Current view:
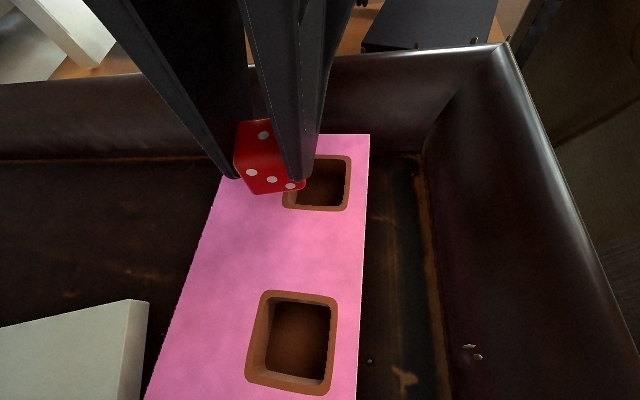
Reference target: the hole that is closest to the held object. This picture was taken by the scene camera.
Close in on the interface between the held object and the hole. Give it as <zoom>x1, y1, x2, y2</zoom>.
<zoom>200, 60, 420, 280</zoom>
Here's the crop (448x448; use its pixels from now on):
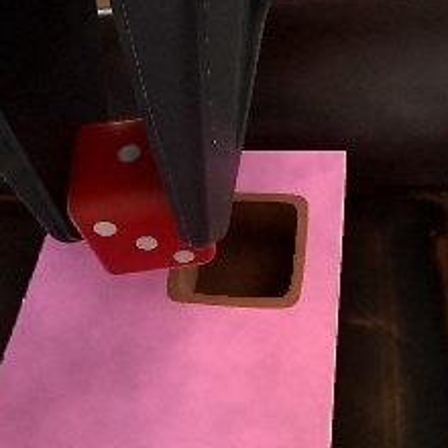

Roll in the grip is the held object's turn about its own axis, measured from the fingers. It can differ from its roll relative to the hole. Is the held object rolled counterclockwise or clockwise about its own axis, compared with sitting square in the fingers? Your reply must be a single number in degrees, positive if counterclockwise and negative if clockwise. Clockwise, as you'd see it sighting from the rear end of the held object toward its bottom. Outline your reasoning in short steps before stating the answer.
Across its bottom, its midline runs from (111, 239) to (215, 224)
Square in the fingers, that would run from (112, 230) to (214, 233)
So it's rolled about 12° counterclockwise
Final answer: 12

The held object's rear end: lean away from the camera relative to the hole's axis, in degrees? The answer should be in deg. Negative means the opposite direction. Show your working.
Bottom at (162, 231)
10 mm back along its center line: (141, 182)
If it were straight, that would be at (140, 186)
The difference has a component of 2.8 px farther from the camera
At about 6.2 px/mm, that's 2.8 / 6.2 = 0.5 mm
Its rear end leans asin(0.5 / 10) = 3° that way, so its bottom points closer to the camera
Final answer: 3

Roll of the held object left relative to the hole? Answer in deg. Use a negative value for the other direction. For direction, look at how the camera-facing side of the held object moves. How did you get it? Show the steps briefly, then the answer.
Across its bottom, its midline runs from (111, 239) to (215, 224)
Matched to the hole, that would run from (113, 229) to (214, 233)
So it's rolled about 13° right
Final answer: -13

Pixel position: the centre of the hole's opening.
(238, 246)

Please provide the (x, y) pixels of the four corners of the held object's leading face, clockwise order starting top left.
(113, 199), (212, 185), (218, 267), (108, 283)

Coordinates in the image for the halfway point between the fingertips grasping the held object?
(149, 240)

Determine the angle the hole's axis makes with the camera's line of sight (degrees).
33°

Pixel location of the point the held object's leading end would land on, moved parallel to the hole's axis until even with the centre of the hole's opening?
(180, 267)
